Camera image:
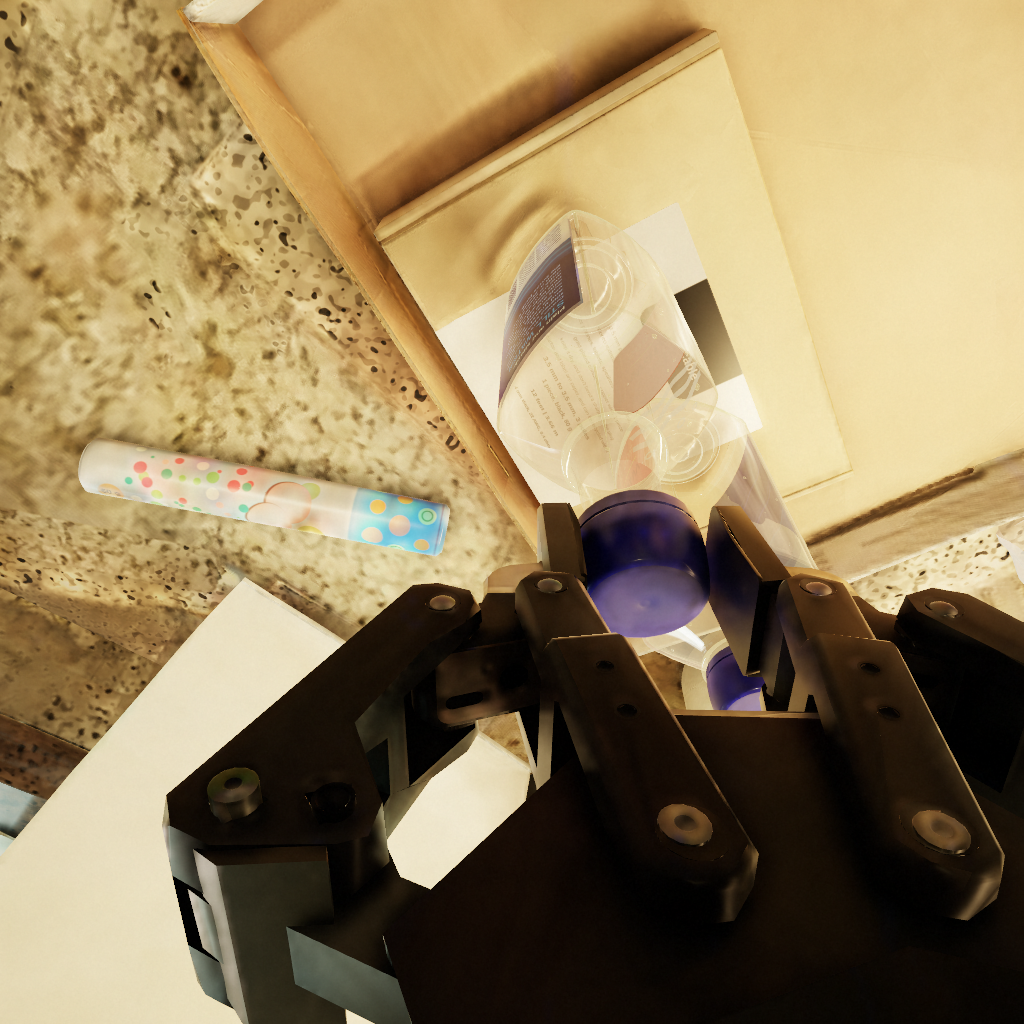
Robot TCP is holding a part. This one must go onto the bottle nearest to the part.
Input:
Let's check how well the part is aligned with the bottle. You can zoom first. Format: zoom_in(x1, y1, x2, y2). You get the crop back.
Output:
zoom_in(540, 370, 820, 650)
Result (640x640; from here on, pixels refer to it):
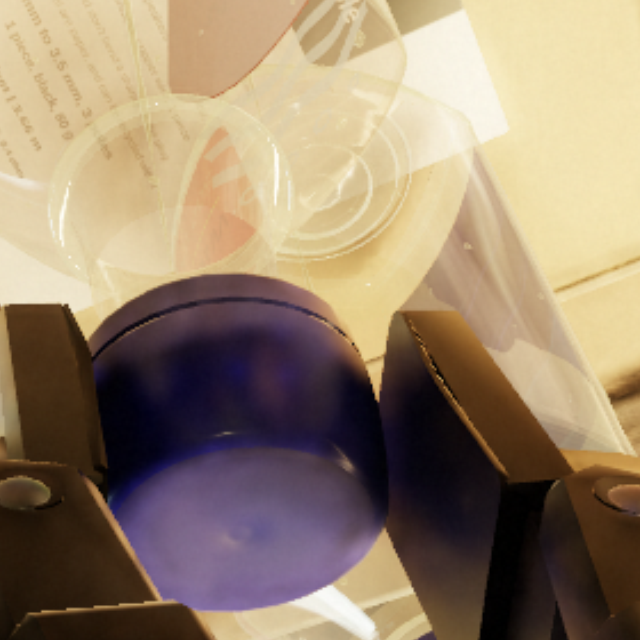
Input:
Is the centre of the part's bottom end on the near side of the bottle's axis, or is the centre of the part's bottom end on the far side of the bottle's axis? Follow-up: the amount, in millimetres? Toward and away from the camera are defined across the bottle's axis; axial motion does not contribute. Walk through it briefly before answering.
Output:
Leading end at [213, 370], bottle at [183, 286]
Gap along the axis ≈ 27.1 mm
Pushed straight on, it lands at [187, 233]
Its miss has a component of 51.0 px to the near side
Scale that way ≈ 6.91 px/mm
Offset = 51.0 / 6.91 = 7.4 mm
=> Near side, 7.4 mm
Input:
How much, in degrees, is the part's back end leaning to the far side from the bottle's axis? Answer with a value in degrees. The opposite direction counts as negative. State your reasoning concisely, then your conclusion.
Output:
If it were straight, the part would be seen about 38° from end-on
It's seen about 47° from end-on
Its back end leans 47 - 38 = 9° to the far side, so its leading end points to the near side
=> 9
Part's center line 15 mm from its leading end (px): [231, 479]
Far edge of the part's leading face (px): [229, 460]
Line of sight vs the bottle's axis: 35°
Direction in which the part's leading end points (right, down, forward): [0.00, -0.70, 0.71]
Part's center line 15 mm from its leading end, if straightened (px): [230, 462]
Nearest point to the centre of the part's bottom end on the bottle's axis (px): [208, 426]
